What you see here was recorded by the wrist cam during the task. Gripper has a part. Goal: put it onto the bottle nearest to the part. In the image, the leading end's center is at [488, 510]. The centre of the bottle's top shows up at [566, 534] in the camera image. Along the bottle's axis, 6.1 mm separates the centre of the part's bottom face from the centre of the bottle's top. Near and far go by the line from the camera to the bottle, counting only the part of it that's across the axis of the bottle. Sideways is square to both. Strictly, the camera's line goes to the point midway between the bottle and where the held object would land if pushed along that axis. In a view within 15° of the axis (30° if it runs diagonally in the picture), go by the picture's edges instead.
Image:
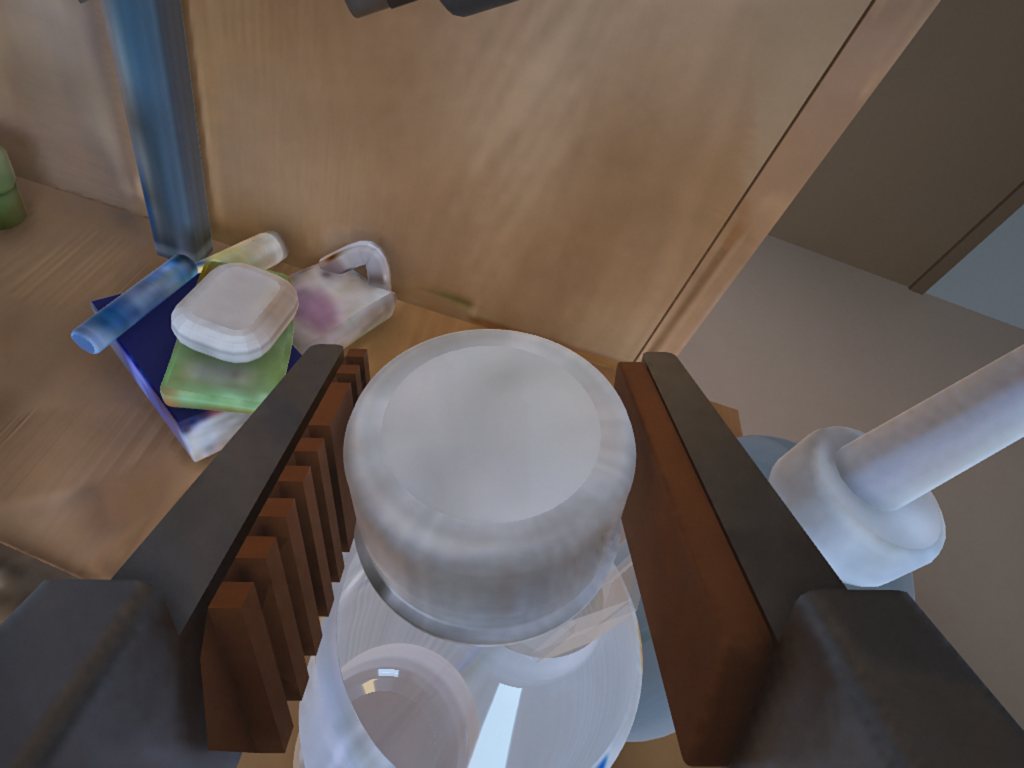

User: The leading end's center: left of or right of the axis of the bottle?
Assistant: left
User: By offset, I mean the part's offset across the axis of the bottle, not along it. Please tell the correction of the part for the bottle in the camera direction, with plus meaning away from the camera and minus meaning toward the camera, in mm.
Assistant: +7.9 mm
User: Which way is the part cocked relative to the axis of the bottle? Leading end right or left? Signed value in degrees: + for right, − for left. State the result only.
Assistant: 12.1
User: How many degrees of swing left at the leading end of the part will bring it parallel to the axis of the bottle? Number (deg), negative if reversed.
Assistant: 12.1
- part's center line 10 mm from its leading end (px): [490, 463]
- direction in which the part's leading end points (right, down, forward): [-0.05, 0.65, 0.76]
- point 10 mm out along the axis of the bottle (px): [597, 498]
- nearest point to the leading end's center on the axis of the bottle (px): [584, 513]
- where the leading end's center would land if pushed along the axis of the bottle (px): [475, 532]
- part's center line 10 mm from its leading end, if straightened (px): [514, 466]
